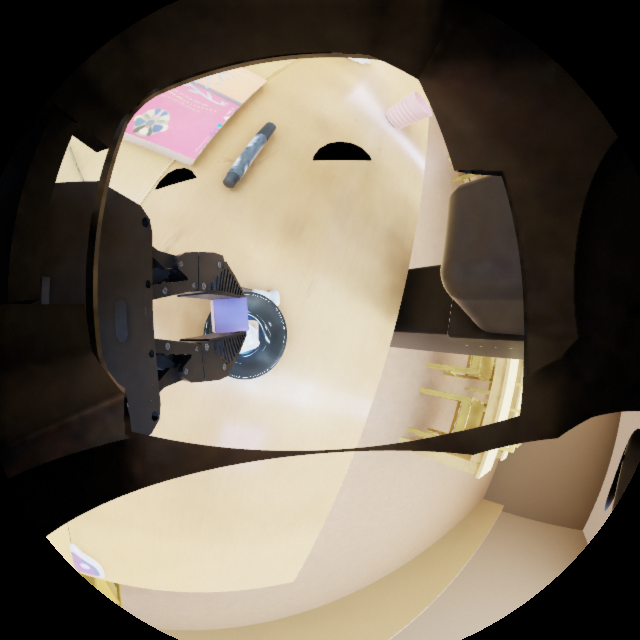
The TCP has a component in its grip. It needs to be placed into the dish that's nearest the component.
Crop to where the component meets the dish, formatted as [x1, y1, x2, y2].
[100, 170, 340, 410]
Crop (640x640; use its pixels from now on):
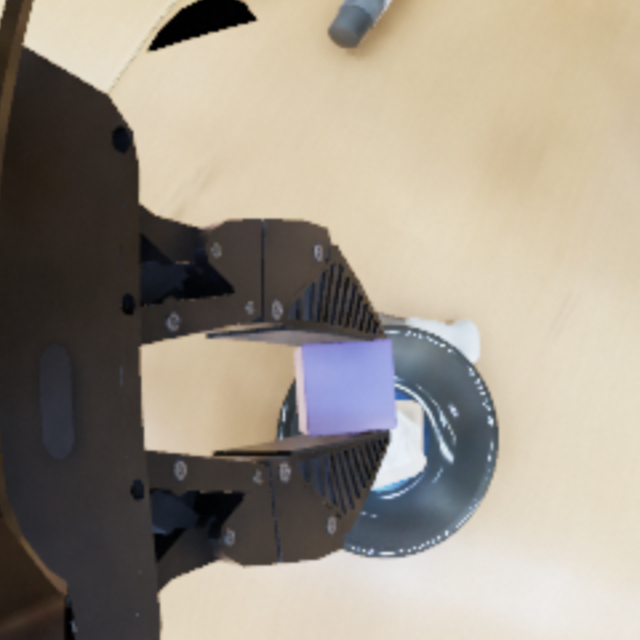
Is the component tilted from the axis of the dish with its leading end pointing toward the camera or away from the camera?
Away
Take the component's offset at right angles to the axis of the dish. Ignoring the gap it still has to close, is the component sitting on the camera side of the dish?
Yes
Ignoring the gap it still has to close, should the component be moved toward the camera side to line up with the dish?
No
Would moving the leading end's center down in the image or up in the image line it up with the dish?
Down
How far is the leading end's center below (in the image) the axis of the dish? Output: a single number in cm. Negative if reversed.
-1.8
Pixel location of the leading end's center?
[336, 388]
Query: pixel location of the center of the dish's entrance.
[394, 443]
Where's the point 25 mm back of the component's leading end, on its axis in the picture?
[348, 387]
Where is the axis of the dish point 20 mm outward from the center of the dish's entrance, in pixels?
[411, 447]
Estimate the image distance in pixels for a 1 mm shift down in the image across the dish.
2.5
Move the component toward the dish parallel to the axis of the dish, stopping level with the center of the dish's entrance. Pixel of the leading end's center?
[325, 388]
